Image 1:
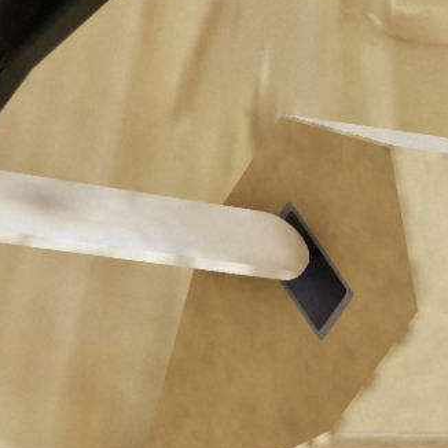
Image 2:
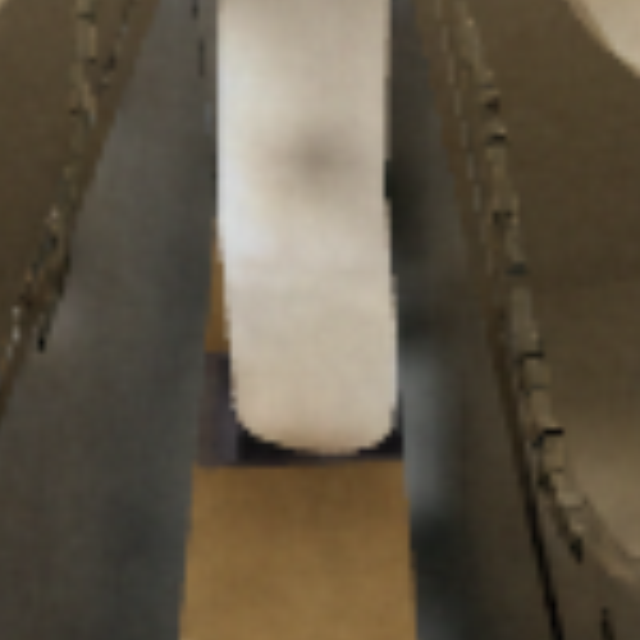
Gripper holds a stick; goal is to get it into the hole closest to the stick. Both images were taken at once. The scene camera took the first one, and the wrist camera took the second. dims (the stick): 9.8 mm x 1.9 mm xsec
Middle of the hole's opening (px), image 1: (304, 270)
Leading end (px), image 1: (303, 249)
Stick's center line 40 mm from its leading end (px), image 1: (23, 209)
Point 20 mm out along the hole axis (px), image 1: (182, 261)
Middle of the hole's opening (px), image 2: (328, 404)
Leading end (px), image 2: (316, 439)
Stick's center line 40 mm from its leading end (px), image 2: (303, 121)
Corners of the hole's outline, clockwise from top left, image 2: (215, 359), (442, 348), (444, 451), (213, 461)
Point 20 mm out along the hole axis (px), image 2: (290, 268)
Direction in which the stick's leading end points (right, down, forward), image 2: [0.01, 0.60, 0.80]
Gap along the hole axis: 3 mm
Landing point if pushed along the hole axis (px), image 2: (321, 458)
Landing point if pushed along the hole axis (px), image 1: (321, 251)

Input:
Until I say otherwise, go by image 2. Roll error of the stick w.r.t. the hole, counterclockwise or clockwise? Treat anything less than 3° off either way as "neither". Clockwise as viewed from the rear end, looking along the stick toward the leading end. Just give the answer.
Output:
Clockwise

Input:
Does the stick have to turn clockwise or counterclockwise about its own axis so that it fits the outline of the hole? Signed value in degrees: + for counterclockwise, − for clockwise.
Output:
6

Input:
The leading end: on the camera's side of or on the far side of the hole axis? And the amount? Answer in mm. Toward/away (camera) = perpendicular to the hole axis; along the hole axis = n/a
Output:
Camera's side, 3 mm

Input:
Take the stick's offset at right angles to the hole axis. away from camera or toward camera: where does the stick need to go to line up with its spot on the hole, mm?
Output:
away from camera, 3 mm

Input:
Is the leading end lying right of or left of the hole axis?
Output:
Left

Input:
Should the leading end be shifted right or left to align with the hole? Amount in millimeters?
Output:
Right, 1 mm

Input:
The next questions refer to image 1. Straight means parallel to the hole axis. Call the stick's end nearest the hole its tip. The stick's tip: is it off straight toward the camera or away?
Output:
Toward, by 5°.

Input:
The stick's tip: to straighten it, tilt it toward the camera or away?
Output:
Away, by 5°.

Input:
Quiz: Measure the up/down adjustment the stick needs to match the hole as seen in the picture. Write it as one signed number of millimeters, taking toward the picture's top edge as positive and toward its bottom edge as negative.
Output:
-3 mm

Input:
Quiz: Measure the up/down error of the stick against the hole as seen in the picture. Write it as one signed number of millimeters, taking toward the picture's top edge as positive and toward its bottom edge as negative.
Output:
+3 mm
